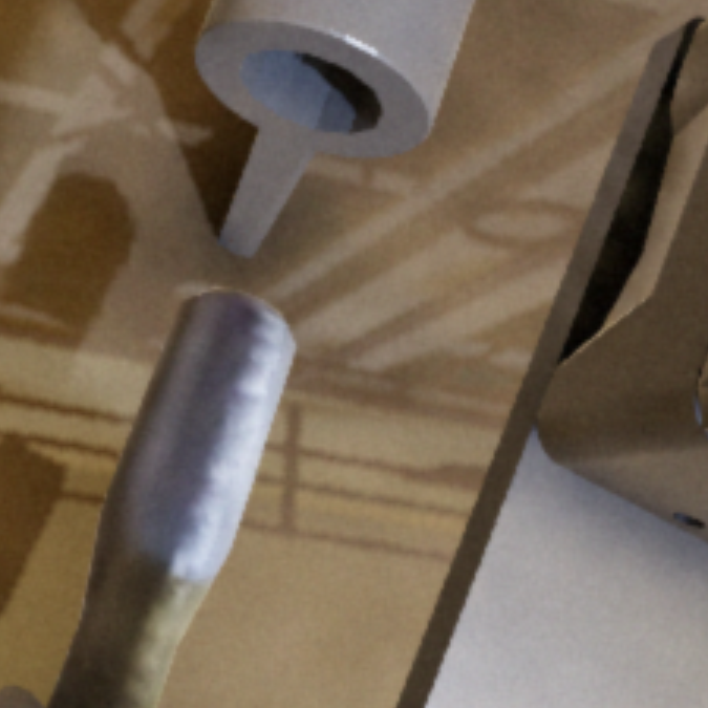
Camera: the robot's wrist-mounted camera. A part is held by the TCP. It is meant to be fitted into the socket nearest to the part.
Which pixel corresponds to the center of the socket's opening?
[310, 93]
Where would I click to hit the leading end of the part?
[239, 316]
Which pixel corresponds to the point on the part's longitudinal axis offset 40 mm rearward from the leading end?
[145, 589]
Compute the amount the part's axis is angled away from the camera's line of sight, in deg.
59 degrees
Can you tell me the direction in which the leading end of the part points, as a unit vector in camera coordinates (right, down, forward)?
[0.28, -0.79, 0.55]
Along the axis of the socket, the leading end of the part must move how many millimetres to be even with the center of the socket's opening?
33 mm
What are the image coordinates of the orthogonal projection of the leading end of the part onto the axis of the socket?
[230, 304]
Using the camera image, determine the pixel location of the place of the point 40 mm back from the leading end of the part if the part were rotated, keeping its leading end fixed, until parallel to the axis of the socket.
[132, 602]
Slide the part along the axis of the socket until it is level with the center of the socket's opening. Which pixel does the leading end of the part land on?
[317, 106]
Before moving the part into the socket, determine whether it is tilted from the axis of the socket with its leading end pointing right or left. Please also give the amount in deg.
left, 1 degree
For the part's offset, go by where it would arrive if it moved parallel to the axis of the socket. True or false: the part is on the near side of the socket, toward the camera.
False
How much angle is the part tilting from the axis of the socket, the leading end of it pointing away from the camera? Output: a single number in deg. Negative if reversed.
12
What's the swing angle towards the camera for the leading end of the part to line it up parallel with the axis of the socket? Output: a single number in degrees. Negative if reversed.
12
